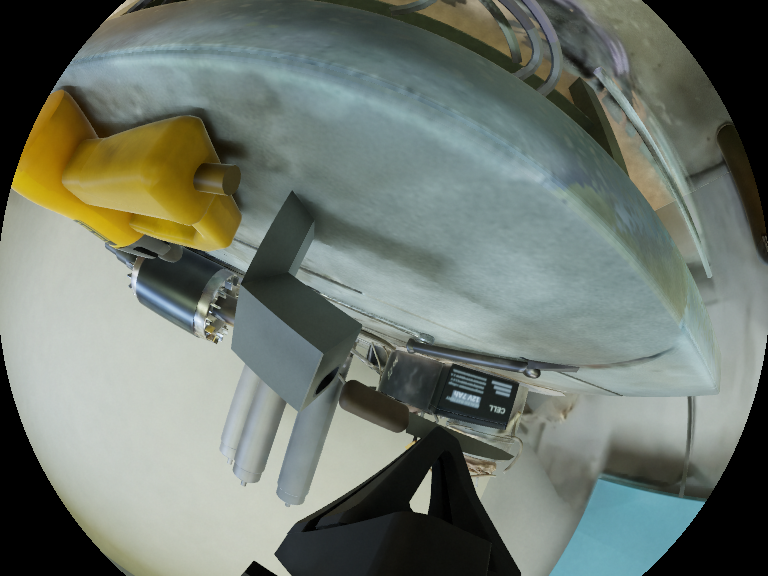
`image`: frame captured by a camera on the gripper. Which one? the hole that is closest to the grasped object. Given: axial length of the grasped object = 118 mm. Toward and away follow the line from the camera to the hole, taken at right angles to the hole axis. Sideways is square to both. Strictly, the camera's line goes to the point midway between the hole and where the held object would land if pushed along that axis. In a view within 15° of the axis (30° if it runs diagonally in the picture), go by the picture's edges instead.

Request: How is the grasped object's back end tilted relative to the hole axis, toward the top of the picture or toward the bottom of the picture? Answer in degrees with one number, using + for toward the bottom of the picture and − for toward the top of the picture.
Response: -9
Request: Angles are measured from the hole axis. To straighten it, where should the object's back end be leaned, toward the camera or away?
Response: It should be leaned toward the camera.
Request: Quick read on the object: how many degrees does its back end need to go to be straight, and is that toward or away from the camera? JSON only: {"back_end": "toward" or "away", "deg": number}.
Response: {"back_end": "toward", "deg": 22}
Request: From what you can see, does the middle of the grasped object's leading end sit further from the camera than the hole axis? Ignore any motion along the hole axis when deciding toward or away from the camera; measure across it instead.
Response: No
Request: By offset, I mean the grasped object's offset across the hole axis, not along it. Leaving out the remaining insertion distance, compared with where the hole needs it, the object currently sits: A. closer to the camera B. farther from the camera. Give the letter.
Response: A
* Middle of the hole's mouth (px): (327, 380)
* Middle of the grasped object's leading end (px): (342, 390)
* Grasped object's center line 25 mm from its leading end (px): (391, 414)
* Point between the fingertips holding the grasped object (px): (443, 435)
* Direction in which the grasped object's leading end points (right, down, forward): [-0.83, -0.53, -0.18]
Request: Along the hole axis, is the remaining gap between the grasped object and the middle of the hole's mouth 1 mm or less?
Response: No
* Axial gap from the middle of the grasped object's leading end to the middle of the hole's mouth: 8 mm
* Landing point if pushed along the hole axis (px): (326, 379)
